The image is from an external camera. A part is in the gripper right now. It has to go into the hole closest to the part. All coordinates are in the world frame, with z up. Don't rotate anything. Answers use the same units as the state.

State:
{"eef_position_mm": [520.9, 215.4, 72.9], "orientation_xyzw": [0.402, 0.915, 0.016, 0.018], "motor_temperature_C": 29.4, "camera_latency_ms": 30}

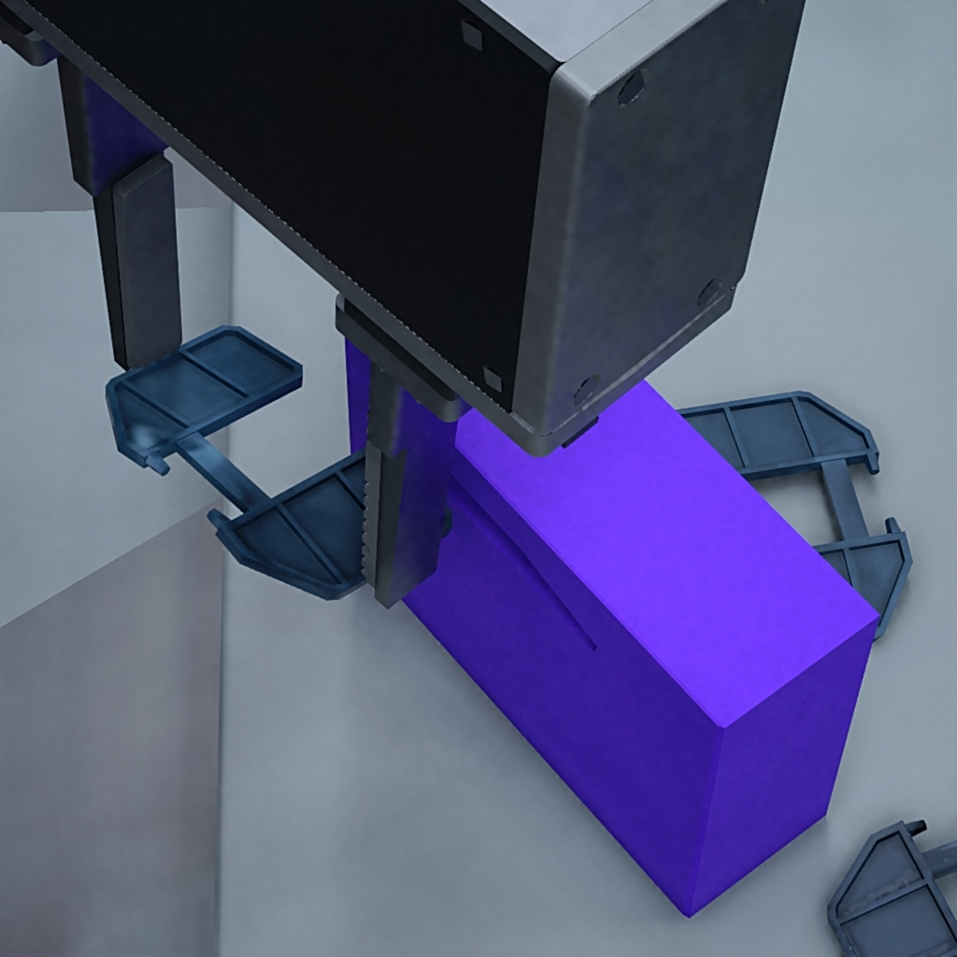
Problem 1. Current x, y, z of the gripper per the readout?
[520.9, 215.4, 72.9]
